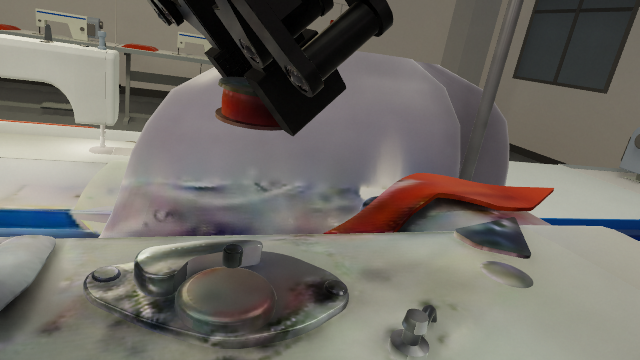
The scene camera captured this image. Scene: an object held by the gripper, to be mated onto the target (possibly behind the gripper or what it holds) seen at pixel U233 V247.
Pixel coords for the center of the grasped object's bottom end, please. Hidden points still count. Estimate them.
(255, 118)

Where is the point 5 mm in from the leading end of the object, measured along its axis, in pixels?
(257, 100)

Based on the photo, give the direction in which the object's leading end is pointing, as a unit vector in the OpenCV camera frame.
[-0.15, 0.91, 0.38]

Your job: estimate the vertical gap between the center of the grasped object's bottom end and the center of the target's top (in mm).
34.9 mm

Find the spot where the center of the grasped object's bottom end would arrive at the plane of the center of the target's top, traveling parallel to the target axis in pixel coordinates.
(242, 234)

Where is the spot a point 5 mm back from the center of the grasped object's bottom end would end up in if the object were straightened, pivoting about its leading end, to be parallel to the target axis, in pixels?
(257, 100)

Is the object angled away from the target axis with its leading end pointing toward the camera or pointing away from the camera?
Away

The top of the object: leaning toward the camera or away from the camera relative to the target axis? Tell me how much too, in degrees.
Toward, 4 deg

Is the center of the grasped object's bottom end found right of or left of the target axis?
Right

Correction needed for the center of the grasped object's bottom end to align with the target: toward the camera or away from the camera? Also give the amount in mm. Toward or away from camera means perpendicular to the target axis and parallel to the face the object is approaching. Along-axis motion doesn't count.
Toward, 8.4 mm
